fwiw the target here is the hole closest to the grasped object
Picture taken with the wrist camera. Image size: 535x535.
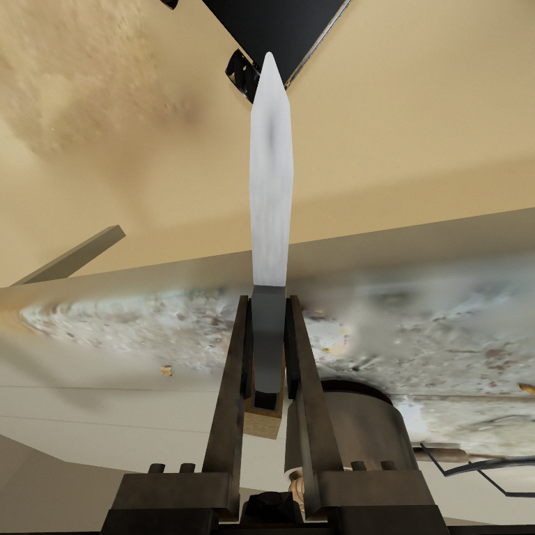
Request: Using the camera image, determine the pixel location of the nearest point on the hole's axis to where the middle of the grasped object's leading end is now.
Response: (267, 380)

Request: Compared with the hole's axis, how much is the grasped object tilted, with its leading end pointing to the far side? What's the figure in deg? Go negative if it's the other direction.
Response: 1

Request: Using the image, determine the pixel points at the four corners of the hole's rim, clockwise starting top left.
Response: (255, 390), (277, 394), (275, 410), (252, 406)

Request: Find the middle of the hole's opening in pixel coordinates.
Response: (265, 400)

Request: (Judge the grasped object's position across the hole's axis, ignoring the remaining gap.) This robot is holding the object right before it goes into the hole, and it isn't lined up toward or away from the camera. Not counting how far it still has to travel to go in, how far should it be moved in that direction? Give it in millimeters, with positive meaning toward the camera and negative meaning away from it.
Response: -2.9 mm

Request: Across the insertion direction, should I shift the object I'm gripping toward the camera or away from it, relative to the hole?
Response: I should shift it away from the camera.

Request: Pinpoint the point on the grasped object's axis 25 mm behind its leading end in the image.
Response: (268, 366)

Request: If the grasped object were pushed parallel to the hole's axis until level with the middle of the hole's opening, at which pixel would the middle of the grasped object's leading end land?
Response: (265, 404)

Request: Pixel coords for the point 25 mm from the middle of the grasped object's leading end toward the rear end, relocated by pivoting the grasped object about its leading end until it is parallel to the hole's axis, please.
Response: (270, 366)

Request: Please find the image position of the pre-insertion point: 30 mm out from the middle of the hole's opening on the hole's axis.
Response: (267, 383)

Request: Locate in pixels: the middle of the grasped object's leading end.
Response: (268, 384)

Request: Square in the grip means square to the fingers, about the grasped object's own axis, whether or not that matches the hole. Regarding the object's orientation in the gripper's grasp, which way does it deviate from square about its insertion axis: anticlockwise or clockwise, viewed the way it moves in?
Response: Clockwise

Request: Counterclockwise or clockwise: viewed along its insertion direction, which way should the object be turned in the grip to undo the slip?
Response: It should be turned counterclockwise in the grip.

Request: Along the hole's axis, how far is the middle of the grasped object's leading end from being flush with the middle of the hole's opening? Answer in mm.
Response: 33.8 mm
